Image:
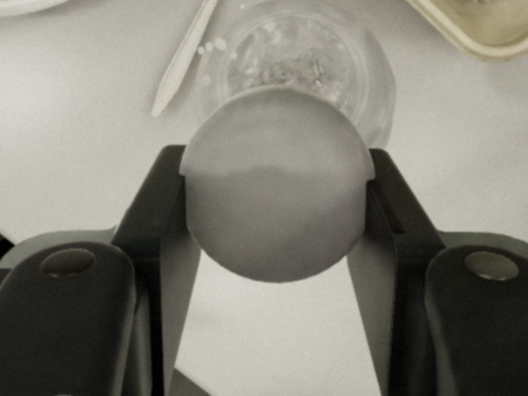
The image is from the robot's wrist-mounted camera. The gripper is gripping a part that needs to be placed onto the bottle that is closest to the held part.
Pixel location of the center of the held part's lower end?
[277, 171]
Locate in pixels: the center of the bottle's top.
[297, 119]
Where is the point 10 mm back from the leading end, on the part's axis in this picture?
[276, 186]
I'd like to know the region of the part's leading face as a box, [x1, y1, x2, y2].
[190, 84, 364, 255]
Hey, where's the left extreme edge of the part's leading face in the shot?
[189, 171]
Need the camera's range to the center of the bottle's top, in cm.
11.8 cm
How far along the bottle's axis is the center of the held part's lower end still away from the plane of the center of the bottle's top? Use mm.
Hard to tell from nearly end-on: about 20 to 33 mm. A side view would settle it.
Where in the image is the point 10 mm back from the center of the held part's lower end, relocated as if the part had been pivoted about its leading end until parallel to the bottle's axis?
[276, 185]
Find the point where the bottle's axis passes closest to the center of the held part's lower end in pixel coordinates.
[299, 138]
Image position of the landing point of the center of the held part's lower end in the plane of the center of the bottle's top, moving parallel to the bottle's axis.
[279, 145]
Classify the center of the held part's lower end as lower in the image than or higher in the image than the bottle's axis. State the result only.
lower
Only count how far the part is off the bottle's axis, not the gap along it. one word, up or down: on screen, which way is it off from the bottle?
down
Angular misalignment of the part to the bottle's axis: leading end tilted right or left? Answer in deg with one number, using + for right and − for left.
-1
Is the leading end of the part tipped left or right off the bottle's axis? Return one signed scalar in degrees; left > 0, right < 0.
1
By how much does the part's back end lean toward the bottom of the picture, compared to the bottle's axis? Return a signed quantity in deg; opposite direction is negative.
0
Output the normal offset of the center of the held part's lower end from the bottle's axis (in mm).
6.8
